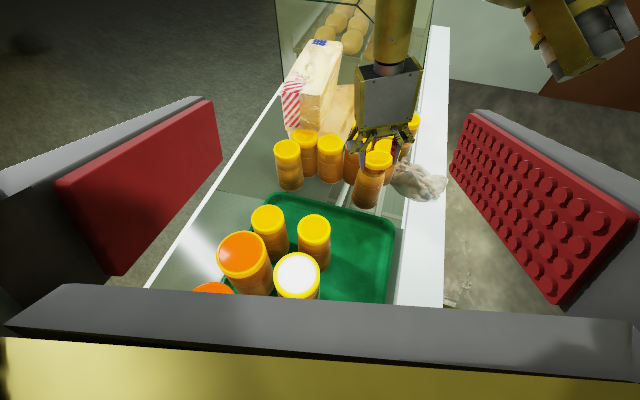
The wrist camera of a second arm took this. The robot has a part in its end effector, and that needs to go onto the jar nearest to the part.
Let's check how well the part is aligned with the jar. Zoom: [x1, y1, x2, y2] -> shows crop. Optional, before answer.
[320, 110, 420, 210]
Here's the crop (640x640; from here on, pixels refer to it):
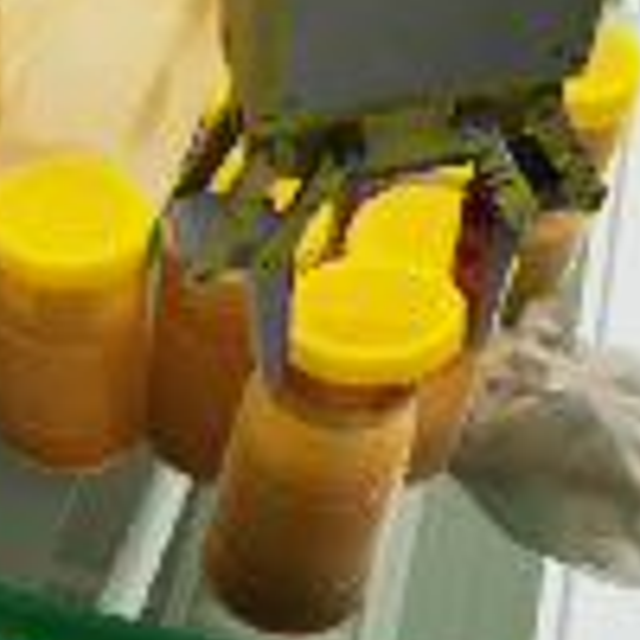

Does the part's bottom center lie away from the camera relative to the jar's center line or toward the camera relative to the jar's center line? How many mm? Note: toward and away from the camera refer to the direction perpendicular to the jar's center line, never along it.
Can't tell exactly from this view: somewhere between 8.0 mm toward and 5.0 mm away. A closer look or another angle would help.

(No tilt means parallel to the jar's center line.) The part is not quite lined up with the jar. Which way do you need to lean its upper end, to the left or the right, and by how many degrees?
To the right, 12°

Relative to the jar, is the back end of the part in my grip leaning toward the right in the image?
No

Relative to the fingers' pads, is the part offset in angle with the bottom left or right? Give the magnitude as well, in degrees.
Can't tell exactly from this view: somewhere between 34 deg left and 9 deg right. I'd look again from closer, or from another side.

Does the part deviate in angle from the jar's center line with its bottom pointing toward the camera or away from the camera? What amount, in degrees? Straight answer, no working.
Toward, 9 deg

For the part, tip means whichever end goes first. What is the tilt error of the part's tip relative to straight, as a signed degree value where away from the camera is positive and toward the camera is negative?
-9°
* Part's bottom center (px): (369, 331)
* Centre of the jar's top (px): (342, 360)
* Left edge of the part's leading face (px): (279, 326)
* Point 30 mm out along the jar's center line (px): (359, 294)
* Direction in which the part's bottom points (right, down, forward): [0.13, 0.74, 0.66]
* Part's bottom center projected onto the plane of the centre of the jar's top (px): (362, 358)
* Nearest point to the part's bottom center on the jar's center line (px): (349, 333)
